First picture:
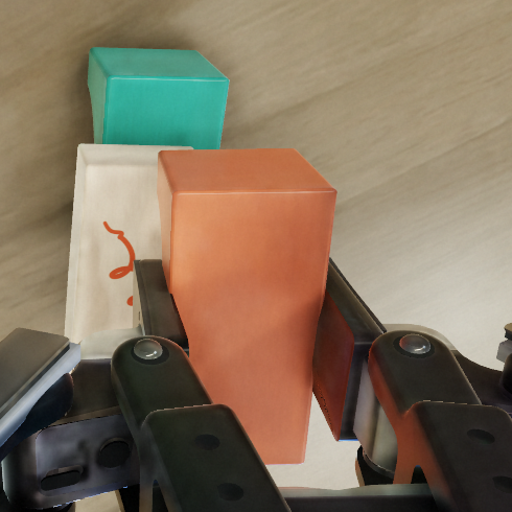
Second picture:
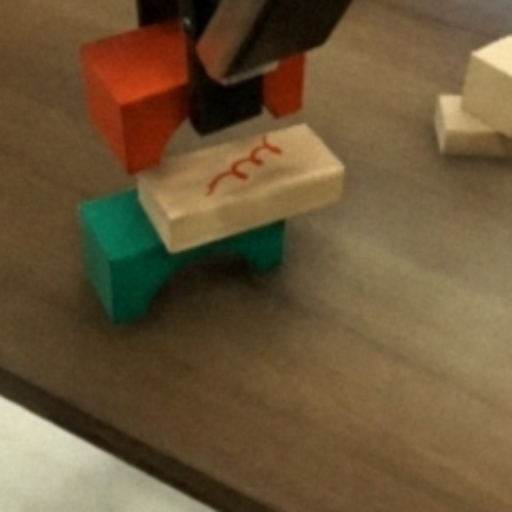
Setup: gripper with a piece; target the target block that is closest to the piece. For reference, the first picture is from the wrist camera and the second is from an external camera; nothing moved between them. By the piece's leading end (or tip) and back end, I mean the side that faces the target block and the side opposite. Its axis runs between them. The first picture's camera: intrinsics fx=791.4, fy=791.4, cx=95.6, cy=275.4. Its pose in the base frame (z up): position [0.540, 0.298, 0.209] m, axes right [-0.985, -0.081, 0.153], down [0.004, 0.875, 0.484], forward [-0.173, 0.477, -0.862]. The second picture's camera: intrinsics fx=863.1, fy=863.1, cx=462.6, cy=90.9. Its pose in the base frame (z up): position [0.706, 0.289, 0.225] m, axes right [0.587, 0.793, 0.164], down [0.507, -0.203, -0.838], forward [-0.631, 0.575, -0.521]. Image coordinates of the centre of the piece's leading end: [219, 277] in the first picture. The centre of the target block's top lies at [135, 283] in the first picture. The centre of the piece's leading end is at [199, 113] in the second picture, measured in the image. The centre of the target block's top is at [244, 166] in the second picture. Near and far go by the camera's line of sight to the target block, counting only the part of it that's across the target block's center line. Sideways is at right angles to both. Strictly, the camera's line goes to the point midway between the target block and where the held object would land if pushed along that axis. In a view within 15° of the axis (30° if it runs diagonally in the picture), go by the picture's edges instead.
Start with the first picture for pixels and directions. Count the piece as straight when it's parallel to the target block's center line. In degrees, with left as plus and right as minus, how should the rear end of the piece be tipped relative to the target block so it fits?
-4.2°
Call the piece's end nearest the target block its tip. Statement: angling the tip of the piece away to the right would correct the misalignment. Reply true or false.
false
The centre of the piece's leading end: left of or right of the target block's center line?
right
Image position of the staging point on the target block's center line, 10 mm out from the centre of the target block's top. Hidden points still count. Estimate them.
[143, 304]
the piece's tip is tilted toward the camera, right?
no
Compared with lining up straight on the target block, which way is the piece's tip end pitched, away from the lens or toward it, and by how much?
Away from the lens, 8.5°
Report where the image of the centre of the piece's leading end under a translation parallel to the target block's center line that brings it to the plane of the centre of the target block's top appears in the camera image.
[204, 251]
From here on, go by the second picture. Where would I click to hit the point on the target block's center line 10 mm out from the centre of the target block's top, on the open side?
[245, 141]
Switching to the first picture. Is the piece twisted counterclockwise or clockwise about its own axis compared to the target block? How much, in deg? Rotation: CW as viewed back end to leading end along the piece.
counterclockwise, 4.5°
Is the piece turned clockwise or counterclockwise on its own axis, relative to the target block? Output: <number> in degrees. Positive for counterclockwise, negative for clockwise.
4.5
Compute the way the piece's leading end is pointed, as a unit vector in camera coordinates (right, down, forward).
[-0.02, -0.40, 0.92]
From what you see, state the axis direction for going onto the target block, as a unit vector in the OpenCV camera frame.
[-0.15, -0.48, 0.86]
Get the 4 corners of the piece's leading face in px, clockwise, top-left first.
[157, 149], [296, 147], [273, 389], [151, 391]
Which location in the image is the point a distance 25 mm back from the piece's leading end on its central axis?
[240, 327]
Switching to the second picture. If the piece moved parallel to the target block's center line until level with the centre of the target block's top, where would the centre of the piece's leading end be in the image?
[199, 145]
